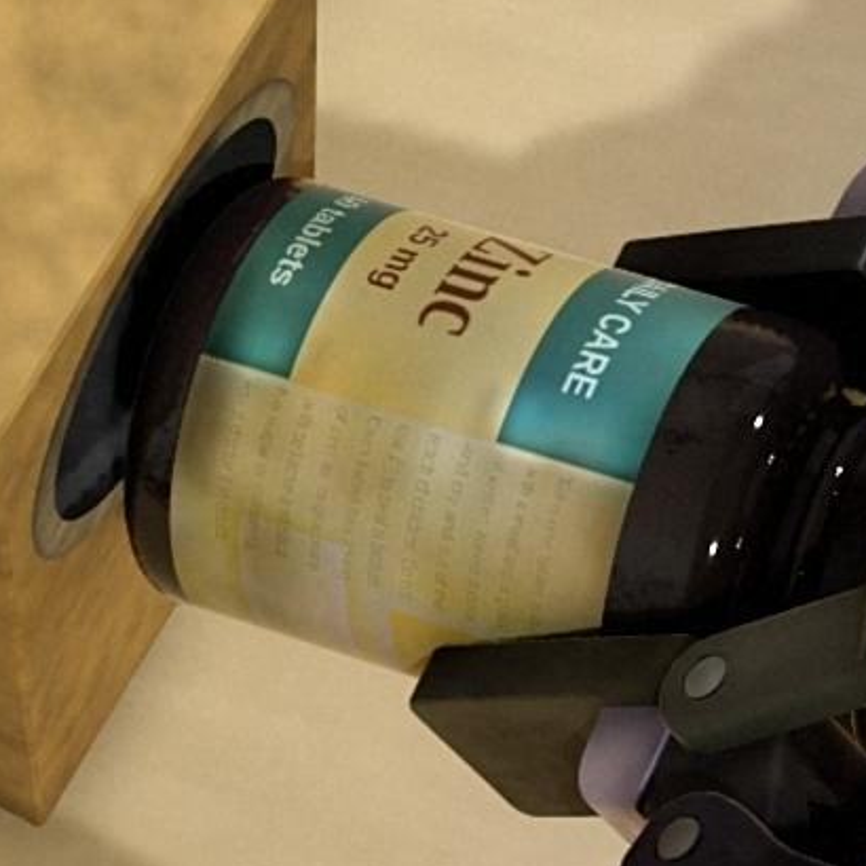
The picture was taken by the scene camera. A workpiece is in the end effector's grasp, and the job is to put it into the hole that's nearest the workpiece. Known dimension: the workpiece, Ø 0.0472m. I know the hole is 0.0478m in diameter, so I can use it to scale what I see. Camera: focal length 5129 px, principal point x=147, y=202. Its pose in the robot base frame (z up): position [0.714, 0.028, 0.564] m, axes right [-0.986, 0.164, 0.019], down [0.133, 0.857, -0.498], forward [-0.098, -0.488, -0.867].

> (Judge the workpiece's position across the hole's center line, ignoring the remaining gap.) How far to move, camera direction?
6.4 mm toward the camera.
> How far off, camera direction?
6.4 mm too far from the camera.
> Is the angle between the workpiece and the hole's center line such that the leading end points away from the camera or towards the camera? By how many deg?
10° away
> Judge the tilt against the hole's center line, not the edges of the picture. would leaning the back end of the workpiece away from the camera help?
yes
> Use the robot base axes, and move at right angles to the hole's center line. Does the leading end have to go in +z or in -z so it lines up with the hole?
+z
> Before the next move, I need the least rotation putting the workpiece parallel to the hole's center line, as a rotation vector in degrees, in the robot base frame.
[-8, -10, -4]
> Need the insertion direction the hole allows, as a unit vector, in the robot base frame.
[0.78, -0.63, 0.00]
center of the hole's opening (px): x=167, y=319
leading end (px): x=212, y=381
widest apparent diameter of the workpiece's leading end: 424 px
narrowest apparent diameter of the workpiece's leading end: 154 px
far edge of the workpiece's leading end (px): x=281, y=409
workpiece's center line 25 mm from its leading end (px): x=424, y=445
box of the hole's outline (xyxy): [54, 117, 276, 519]
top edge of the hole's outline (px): x=269, y=119
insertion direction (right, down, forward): [-0.87, -0.44, 0.23]
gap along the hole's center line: 6.0 mm
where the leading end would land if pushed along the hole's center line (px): x=163, y=355
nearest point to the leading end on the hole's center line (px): x=217, y=345
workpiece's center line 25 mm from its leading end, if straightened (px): x=418, y=486
